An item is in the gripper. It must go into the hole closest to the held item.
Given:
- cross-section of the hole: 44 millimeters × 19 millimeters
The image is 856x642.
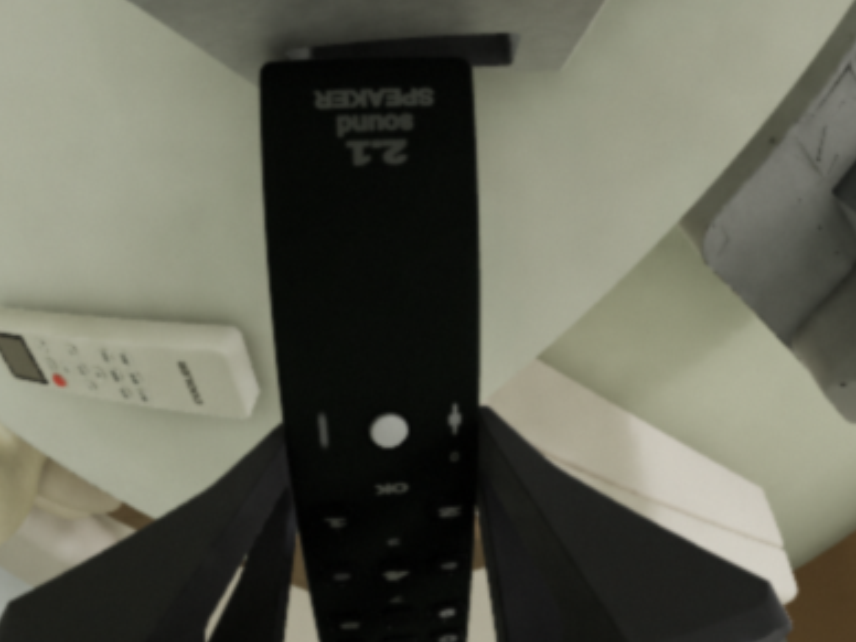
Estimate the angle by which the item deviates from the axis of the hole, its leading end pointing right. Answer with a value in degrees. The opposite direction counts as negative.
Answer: -0.2
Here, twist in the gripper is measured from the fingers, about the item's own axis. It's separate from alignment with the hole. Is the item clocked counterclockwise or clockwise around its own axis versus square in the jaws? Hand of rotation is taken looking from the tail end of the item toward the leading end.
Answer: clockwise
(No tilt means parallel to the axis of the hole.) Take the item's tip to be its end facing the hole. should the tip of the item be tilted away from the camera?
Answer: yes
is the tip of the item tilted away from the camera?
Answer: no
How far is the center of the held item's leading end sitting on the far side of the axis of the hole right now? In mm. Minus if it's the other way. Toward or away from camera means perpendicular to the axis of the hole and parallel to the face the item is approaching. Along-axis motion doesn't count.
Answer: 0
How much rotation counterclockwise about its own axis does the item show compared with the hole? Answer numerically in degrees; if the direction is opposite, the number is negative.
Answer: -13.5
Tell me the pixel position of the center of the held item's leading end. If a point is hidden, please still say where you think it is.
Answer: (364, 64)
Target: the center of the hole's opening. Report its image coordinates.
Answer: (405, 55)
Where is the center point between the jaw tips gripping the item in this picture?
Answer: (384, 436)
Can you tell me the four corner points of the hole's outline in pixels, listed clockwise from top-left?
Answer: (282, 50), (522, 32), (511, 65), (310, 78)
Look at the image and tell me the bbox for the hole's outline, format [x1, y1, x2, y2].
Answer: [282, 32, 522, 78]
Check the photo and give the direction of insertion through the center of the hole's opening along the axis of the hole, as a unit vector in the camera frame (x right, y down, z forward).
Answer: [-0.04, -1.00, -0.01]
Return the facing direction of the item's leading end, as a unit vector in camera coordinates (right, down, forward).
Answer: [-0.04, -0.99, -0.10]
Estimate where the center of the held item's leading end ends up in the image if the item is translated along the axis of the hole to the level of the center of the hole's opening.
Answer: (364, 57)
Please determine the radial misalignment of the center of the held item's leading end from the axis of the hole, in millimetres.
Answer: 8
